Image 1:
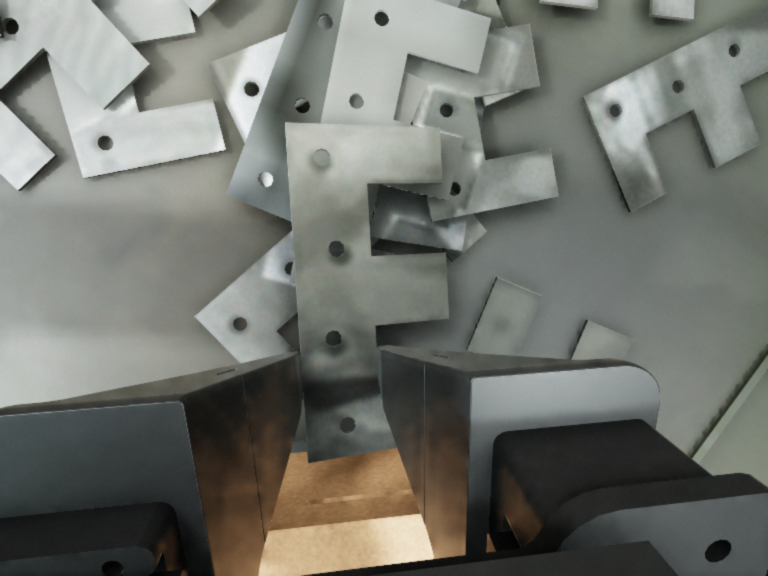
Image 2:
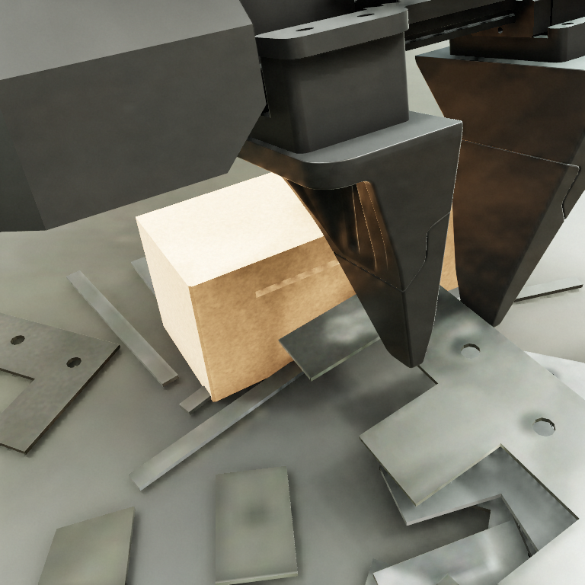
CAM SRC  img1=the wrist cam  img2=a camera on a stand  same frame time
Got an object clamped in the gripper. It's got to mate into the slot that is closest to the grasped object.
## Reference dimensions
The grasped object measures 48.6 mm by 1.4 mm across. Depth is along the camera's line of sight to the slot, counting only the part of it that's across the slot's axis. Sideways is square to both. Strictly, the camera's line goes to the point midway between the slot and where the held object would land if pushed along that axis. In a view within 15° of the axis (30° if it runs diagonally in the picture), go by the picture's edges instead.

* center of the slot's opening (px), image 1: (386, 493)
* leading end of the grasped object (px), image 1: (384, 448)
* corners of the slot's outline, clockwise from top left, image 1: (306, 500), (463, 483), (465, 487), (305, 504)
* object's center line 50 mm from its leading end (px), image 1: (375, 293)
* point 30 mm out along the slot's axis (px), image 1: (382, 399)
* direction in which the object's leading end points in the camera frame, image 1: [0.06, 1.00, 0.05]
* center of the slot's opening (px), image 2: (326, 266)
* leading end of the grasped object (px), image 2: (347, 301)
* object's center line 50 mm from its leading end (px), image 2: (462, 412)
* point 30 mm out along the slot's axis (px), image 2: (386, 318)
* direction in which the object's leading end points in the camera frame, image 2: [-0.51, -0.54, 0.67]
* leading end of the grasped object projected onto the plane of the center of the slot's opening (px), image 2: (326, 281)
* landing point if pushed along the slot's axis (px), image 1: (386, 483)
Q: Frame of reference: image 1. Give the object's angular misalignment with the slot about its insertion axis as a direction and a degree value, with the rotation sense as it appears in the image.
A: anticlockwise 9 deg
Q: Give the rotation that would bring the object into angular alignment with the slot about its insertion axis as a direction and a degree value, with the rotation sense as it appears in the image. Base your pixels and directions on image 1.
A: clockwise 9 deg
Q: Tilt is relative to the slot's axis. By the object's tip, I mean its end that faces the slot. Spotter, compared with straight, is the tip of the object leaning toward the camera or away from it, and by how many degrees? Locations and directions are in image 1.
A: Toward the camera, 2°
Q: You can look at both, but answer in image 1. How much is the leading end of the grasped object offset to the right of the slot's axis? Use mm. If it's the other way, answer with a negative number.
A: -0.1
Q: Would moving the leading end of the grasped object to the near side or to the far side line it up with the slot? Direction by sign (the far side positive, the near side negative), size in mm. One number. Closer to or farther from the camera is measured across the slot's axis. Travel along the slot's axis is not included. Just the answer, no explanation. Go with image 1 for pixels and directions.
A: -5.9
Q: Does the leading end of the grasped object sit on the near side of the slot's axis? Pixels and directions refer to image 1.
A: no
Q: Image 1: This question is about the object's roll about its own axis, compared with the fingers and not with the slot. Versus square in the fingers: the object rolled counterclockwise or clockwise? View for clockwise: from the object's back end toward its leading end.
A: counterclockwise
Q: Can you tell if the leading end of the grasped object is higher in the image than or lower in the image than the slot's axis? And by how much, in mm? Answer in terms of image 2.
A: lower, 3.7 mm
